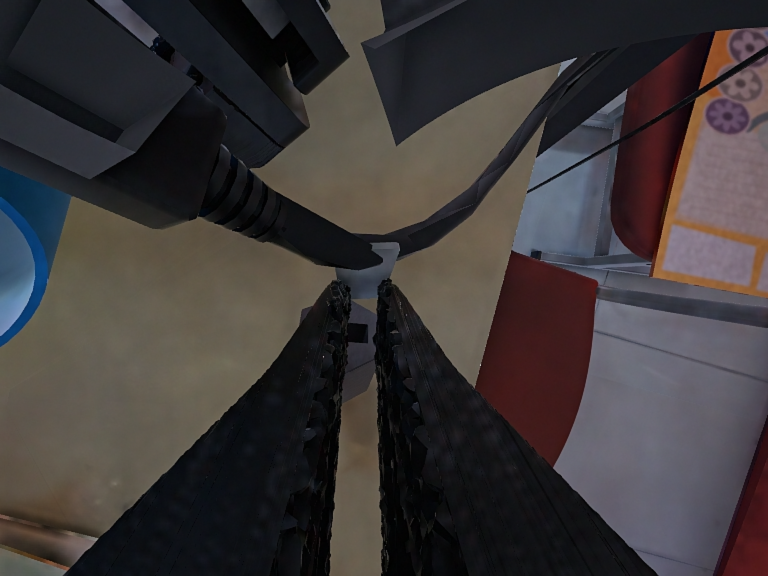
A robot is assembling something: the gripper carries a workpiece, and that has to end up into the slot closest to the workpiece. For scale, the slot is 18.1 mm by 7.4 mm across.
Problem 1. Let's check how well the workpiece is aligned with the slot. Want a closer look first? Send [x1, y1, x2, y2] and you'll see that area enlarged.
[220, 170, 440, 390]
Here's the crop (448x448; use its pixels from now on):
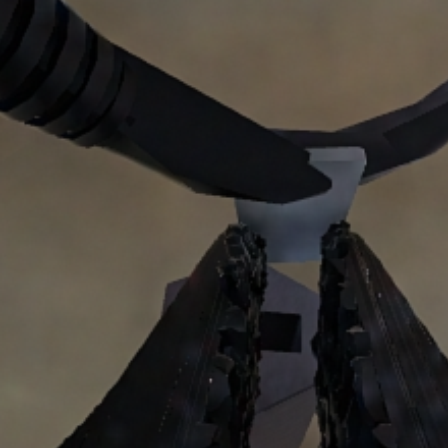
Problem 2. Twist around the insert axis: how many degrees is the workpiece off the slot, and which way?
6°, counterclockwise
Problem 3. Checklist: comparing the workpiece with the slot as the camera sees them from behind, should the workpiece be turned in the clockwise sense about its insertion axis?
Yes
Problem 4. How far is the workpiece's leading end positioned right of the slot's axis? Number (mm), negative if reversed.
4.1
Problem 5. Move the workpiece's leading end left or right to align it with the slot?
left
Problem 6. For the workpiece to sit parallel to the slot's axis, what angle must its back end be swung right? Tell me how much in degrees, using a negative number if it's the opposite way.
3
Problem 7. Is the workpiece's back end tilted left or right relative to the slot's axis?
left
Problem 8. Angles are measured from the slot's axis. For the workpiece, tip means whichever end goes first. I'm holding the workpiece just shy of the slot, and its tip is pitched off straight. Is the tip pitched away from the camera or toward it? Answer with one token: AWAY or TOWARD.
AWAY
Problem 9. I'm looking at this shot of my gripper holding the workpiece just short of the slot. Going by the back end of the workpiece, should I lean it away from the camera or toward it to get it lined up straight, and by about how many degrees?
Away from the camera, 23°
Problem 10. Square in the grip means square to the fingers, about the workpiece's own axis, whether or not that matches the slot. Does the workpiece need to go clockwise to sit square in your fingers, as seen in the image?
Yes
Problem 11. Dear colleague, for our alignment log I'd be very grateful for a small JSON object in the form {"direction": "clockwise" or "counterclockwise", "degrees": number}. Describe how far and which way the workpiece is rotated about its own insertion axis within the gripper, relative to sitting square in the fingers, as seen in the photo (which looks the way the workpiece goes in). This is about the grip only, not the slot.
{"direction": "counterclockwise", "degrees": 5}
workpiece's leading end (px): (289, 257)
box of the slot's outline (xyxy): [184, 304, 301, 353]
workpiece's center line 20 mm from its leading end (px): (294, 202)
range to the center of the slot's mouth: 9.7 cm
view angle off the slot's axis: 32°
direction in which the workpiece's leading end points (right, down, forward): [-0.10, 0.32, 0.94]
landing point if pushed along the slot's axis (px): (271, 329)
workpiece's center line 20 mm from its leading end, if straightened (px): (315, 148)
